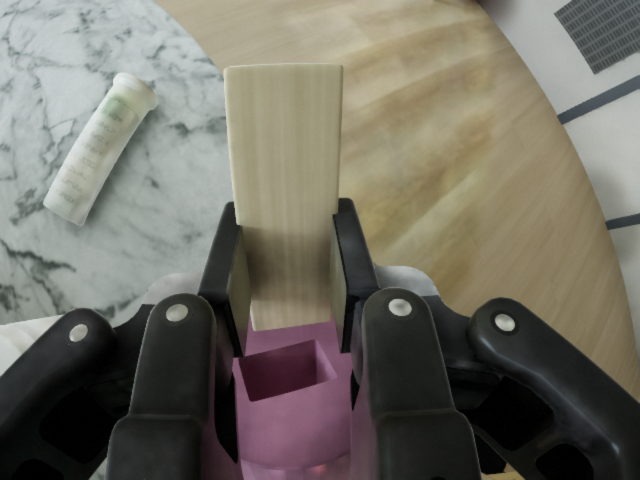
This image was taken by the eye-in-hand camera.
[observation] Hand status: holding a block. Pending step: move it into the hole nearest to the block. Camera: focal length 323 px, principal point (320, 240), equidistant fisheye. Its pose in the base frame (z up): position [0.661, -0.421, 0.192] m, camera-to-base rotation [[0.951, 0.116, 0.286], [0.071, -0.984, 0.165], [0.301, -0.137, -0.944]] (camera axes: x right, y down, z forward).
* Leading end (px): (289, 310)
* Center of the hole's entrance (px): (285, 368)
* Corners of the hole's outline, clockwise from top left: (237, 358), (316, 338), (338, 377), (250, 402)
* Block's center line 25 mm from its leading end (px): (286, 246)
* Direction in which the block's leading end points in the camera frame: [-0.02, 0.85, 0.53]
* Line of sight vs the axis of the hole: 39 deg
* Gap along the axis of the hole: 0.014 m
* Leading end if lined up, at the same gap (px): (282, 338)
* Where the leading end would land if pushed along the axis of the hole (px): (291, 340)

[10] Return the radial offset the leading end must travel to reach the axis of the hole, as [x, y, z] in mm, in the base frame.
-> [-3.6, -7.9, 9.5]

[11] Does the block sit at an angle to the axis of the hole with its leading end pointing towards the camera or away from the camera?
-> Away

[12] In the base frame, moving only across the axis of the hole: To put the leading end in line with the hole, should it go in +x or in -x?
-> -x

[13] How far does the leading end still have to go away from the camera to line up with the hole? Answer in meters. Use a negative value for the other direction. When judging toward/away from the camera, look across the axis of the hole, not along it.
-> -0.013

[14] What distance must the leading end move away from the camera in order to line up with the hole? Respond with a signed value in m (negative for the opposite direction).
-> -0.013

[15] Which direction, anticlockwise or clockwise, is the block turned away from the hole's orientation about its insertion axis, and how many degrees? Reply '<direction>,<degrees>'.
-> clockwise,9

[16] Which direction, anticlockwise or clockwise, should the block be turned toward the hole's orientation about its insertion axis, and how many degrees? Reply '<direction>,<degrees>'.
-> anticlockwise,9
